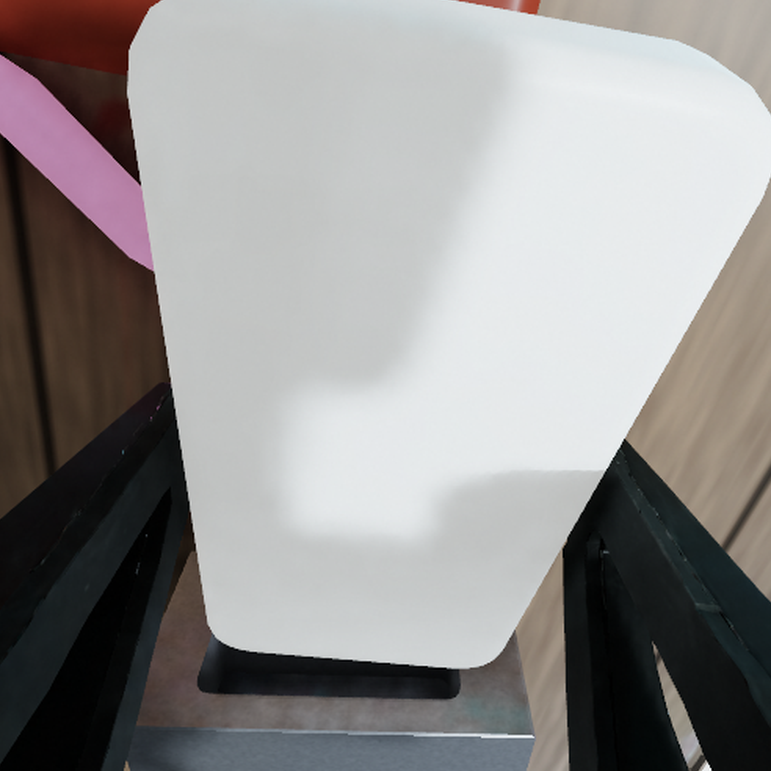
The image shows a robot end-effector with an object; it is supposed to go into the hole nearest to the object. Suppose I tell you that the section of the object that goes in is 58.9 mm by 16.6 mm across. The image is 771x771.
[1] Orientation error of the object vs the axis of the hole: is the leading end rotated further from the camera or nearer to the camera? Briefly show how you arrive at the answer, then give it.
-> Leading end at (357, 624)
50 mm back along its center line: (387, 486)
If it were straight, that would be at (362, 436)
The difference has a component of 43.5 px nearer to the camera
At about 3.89 px/mm, that's 43.5 / 3.89 = 11.2 mm
Its tail end leans asin(11.2 / 50) = 13° that way, so its leading end points further from the camera
So: Further
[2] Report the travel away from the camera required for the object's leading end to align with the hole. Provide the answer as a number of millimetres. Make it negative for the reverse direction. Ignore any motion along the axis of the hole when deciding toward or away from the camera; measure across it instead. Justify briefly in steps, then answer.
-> Leading end at (357, 624), hole at (332, 659)
Gap along the axis ≈ 18.4 mm
Pushed straight in, it lands at (356, 677)
Its miss has a component of 19.0 px nearer to the camera
Scale that way ≈ 4.16 px/mm
Offset = 19.0 / 4.16 = 4.6 mm
So: 4.6
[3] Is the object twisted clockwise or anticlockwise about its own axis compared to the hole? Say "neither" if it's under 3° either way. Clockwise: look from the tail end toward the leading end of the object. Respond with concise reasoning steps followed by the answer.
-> Across its leading end, its midline runs from (239, 614) to (471, 634)
Matched to the hole, that would run from (239, 614) to (471, 634)
So it's rolled about 0°
So: neither
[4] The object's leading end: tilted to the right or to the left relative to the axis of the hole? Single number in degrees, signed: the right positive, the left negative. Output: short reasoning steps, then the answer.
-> Leading end at (357, 624)
50 mm back along its center line: (387, 486)
If it were straight, that would be at (362, 436)
The difference has a component of 22.7 px to the right
At about 5.99 px/mm, that's 22.7 / 5.99 = 3.8 mm
Its tail end leans asin(3.8 / 50) = 4° that way, so its leading end points to the left
So: -4
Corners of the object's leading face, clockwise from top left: (248, 579), (469, 599), (474, 672), (230, 652)
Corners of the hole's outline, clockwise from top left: (215, 622), (456, 629), (462, 700), (192, 693)
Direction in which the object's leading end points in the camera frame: [-0.15, 0.75, 0.64]
